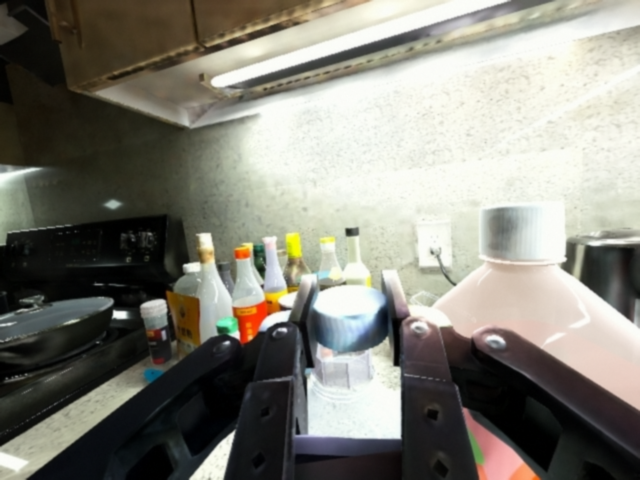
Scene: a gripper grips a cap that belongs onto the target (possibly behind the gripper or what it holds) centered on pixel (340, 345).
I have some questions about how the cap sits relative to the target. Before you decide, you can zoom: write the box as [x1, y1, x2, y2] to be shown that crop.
[270, 250, 430, 410]
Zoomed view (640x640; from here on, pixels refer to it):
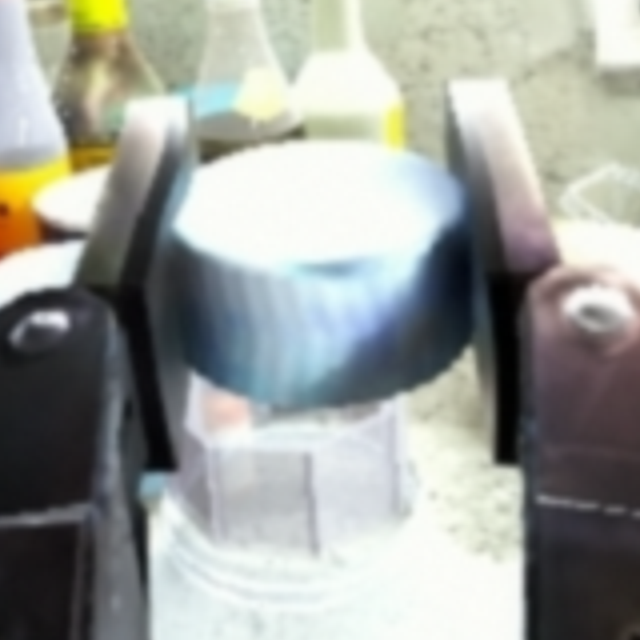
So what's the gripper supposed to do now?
Tilt the cap's upper end 5° to the far side, pivoting on its lower end. Shift the cap 5 mm left. Then push it straight on.
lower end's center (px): [320, 317]
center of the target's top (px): [281, 381]
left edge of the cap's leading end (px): [171, 326]
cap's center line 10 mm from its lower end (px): [313, 231]
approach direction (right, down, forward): [0.09, 0.99, 0.11]
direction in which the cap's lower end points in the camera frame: [0.09, 0.98, 0.19]
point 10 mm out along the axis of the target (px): [273, 294]
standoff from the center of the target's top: 7 mm
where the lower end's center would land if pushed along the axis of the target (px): [325, 378]
